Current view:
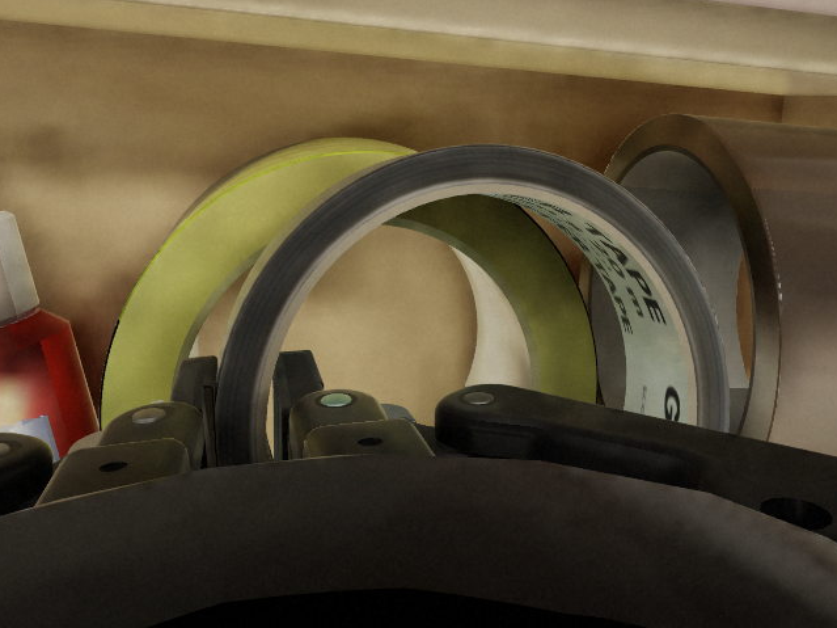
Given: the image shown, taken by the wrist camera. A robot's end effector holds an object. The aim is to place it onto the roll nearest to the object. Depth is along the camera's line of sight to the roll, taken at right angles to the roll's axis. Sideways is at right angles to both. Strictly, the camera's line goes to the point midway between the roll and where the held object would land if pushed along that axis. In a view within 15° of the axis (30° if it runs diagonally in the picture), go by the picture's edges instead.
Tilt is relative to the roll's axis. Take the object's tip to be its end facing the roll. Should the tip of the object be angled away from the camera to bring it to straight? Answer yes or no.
no
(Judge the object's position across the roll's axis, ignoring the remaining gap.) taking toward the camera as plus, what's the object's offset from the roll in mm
+1.4 mm
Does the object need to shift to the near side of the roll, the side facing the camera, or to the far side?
far
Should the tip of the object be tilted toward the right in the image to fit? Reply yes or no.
yes
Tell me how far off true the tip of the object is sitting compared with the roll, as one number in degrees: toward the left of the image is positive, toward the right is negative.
4.4°
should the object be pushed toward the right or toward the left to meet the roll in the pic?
toward the left
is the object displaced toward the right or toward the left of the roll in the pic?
toward the right
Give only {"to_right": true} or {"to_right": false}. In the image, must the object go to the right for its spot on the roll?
{"to_right": false}
